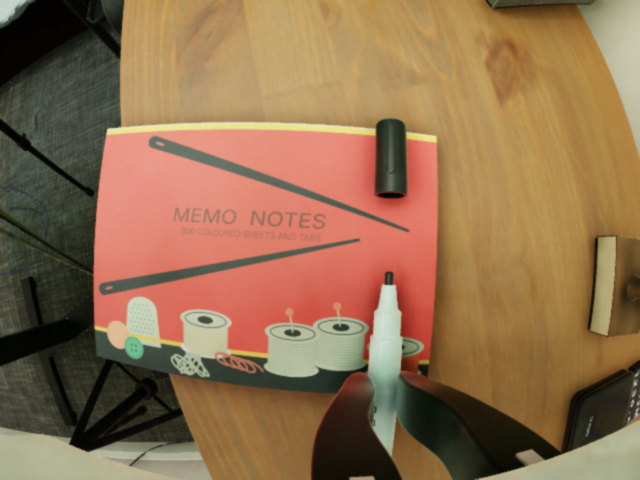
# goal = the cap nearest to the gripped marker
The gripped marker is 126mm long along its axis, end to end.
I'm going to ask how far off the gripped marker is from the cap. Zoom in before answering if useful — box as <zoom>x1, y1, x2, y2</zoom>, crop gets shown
<zoom>310, 170, 510, 370</zoom>
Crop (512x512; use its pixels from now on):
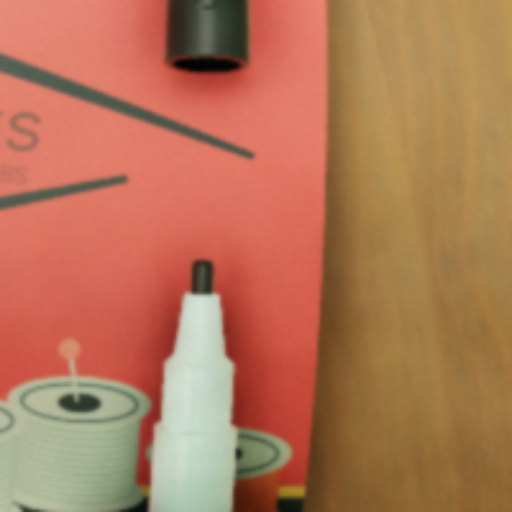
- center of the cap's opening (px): (207, 65)
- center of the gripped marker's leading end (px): (203, 259)
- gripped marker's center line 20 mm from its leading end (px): (198, 375)
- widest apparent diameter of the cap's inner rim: 70 px
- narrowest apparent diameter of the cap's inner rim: 15 px
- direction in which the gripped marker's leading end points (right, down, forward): [0.04, -1.00, 0.08]
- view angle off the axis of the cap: 77°
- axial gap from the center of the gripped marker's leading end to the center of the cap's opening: 33.4 mm
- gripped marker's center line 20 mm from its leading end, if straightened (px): (196, 374)
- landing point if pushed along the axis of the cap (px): (209, 67)

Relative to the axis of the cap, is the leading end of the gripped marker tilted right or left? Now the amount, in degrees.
1° left

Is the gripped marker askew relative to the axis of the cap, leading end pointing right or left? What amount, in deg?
1° left

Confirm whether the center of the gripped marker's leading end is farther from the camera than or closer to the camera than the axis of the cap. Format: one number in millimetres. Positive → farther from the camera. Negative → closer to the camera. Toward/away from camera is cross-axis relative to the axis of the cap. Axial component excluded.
+2.3
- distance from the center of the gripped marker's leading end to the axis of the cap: 2.3 mm
